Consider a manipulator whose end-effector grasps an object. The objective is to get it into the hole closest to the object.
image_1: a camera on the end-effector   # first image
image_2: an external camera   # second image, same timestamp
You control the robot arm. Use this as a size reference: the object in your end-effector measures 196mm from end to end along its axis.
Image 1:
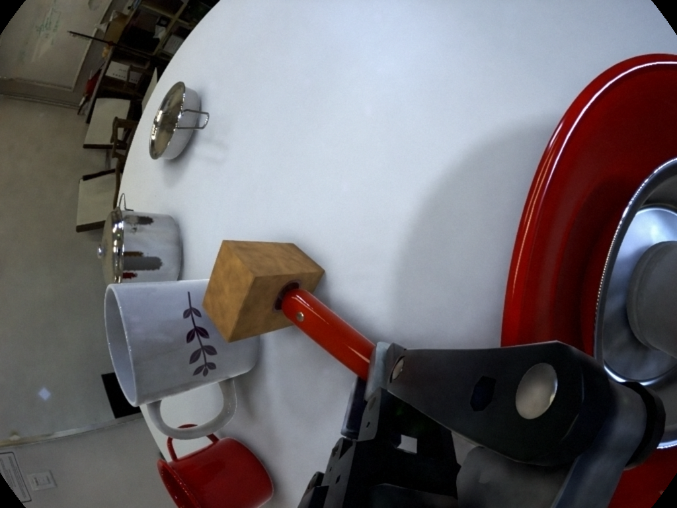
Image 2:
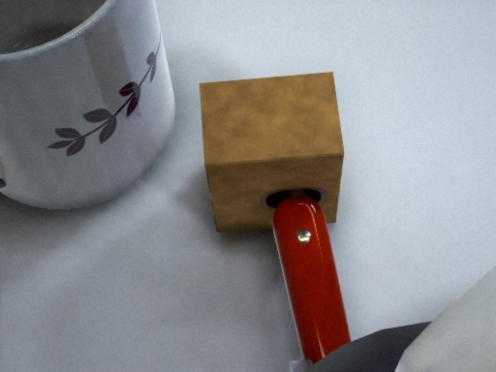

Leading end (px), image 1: (287, 296)
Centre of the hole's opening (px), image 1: (287, 296)
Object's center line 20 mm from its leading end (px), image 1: (313, 318)
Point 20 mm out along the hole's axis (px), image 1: (311, 321)
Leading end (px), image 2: (293, 199)
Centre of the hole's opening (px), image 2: (293, 198)
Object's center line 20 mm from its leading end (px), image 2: (305, 253)
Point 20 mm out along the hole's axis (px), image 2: (299, 253)
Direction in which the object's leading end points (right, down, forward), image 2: [-0.17, -0.88, 0.45]
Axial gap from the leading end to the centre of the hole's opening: 0 mm
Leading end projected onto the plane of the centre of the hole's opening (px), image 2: (293, 199)
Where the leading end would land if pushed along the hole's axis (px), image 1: (287, 296)

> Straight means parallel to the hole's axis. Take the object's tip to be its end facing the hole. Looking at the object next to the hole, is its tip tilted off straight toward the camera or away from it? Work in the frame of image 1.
Its tip is tilted off away from the camera.

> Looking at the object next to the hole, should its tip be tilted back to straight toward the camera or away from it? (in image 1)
Its tip should be tilted back toward the camera.

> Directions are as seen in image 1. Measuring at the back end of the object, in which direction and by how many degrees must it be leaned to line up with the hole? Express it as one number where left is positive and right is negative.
+4.3°

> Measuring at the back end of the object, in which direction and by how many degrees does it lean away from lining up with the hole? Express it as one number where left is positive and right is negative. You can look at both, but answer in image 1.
-4.3°

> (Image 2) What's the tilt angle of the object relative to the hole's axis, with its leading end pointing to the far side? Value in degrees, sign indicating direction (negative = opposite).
0.3

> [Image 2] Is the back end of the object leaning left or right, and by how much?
Right, 5.6°

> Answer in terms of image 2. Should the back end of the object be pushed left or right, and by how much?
Left, 5.6°
